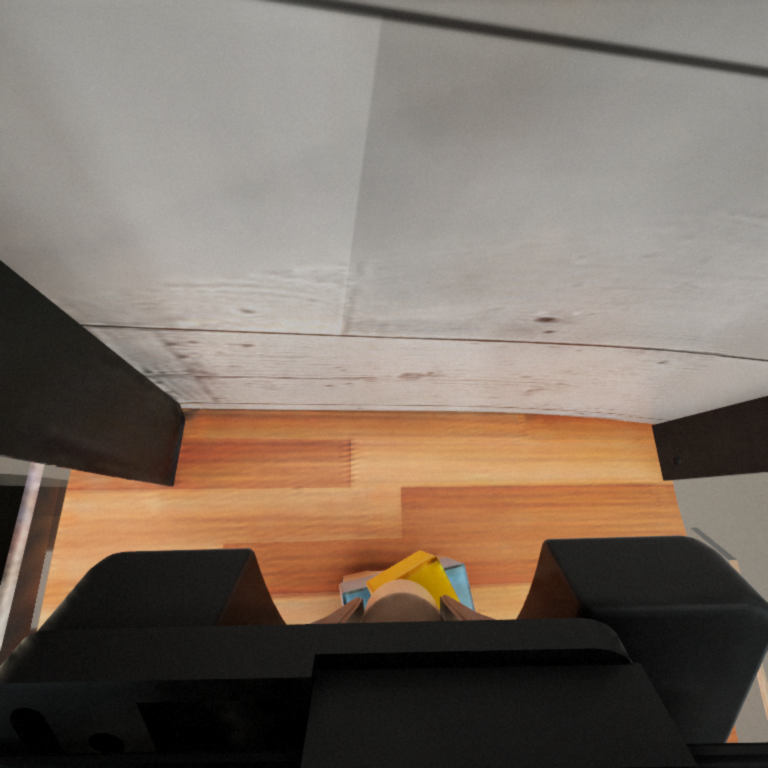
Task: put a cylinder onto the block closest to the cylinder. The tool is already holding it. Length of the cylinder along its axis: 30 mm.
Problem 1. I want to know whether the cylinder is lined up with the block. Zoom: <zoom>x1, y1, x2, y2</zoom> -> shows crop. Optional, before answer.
<zoom>260, 518, 510, 768</zoom>
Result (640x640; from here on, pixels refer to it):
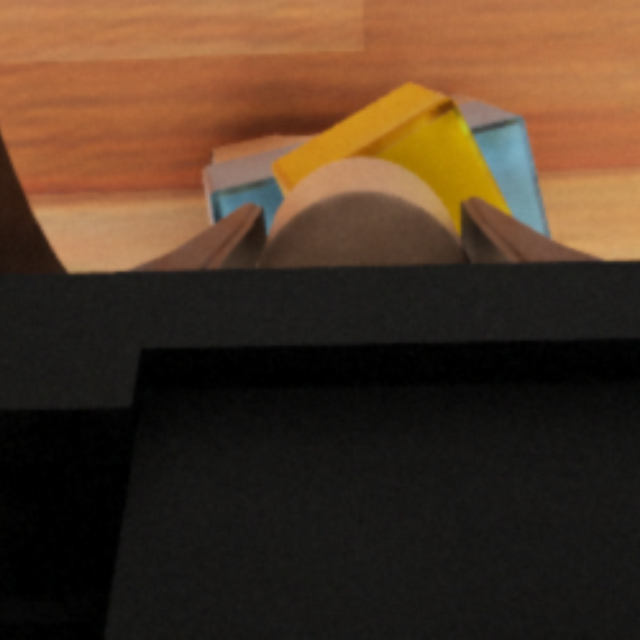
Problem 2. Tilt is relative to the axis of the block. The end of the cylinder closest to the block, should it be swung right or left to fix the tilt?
It should be swung left.
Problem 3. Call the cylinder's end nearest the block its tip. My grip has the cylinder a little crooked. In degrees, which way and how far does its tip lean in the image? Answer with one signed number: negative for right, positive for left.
-11°
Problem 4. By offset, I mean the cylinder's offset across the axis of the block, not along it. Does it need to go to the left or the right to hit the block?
right
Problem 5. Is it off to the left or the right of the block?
left
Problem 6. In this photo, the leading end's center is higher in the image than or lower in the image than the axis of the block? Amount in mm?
lower, 2.6 mm
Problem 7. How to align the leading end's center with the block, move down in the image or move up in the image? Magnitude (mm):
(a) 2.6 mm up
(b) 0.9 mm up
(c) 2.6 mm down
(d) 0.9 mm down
a
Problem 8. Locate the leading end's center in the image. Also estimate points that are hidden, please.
(363, 264)
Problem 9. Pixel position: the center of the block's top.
(417, 234)
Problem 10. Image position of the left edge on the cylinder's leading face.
(264, 264)
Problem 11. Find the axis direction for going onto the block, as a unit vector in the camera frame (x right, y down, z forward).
[-0.15, 0.29, 0.94]
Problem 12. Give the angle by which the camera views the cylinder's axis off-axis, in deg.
12°
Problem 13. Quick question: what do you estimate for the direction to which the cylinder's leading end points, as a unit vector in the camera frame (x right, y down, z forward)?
[0.04, 0.31, 0.95]
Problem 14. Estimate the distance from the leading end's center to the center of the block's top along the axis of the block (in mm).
5.2 mm
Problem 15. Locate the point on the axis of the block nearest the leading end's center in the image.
(426, 242)
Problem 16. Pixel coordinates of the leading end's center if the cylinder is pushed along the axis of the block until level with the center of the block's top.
(356, 255)
